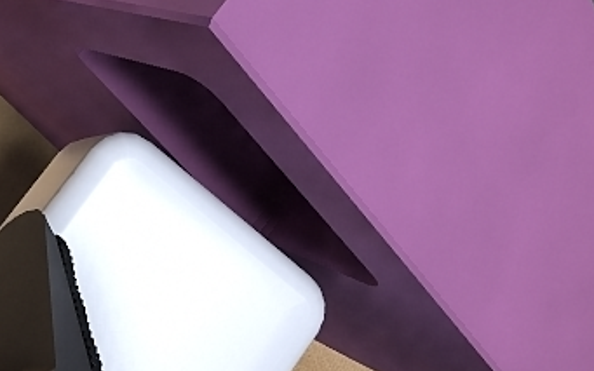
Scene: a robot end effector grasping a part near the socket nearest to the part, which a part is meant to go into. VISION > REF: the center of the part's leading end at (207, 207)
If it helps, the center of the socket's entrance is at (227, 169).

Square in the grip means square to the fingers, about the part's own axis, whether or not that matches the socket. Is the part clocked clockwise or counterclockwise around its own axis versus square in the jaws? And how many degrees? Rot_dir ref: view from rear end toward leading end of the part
counterclockwise, 25 degrees

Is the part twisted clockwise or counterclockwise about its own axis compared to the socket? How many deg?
counterclockwise, 22 degrees

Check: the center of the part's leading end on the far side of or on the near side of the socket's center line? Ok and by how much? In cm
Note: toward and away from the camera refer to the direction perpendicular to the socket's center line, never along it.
far side, 1.4 cm

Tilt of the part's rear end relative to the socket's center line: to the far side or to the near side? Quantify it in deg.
0 degrees

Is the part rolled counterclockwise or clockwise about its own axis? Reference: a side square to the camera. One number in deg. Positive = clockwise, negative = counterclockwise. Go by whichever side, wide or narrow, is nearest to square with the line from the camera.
16

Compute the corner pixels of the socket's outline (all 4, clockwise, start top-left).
(65, 43), (200, 77), (388, 293), (246, 233)

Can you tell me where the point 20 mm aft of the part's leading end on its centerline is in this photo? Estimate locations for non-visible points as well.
(110, 337)

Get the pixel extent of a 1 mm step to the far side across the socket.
2.2

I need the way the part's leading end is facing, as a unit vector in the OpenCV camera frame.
[0.59, -0.78, 0.21]

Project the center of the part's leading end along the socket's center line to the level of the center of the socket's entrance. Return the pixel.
(216, 195)
